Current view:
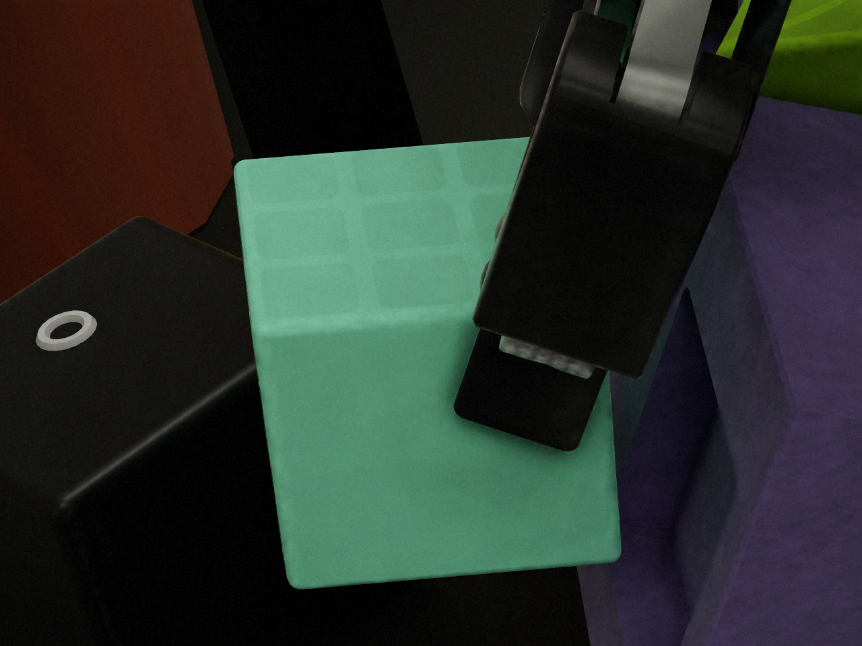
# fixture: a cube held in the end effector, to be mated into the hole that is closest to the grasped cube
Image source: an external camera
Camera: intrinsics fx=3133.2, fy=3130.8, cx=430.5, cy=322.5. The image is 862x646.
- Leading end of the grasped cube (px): (589, 344)
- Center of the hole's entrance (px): (665, 509)
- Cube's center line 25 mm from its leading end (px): (449, 362)
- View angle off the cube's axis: 85°
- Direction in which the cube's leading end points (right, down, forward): [0.99, -0.13, 0.05]
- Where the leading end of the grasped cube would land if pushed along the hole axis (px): (670, 357)
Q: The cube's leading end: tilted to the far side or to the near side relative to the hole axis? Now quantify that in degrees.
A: Near side, 8°
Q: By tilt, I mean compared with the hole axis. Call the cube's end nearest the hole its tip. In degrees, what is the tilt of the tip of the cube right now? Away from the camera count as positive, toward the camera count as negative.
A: -8°
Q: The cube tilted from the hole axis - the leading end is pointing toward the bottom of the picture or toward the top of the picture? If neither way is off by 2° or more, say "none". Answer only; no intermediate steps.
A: Up
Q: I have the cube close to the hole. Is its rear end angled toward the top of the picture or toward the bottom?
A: Bottom
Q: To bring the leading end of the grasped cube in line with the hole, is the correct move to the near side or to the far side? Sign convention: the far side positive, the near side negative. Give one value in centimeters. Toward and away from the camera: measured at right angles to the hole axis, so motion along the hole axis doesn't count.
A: -1.22
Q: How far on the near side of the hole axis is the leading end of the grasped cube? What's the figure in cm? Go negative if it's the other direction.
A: -1.22
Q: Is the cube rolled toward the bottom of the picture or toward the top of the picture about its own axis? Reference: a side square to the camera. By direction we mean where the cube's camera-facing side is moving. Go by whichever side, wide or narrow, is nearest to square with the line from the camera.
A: Down
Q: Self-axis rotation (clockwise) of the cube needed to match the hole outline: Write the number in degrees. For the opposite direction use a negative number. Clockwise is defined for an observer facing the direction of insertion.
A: 2
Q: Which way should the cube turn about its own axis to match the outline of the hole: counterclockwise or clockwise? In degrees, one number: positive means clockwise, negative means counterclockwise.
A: 2
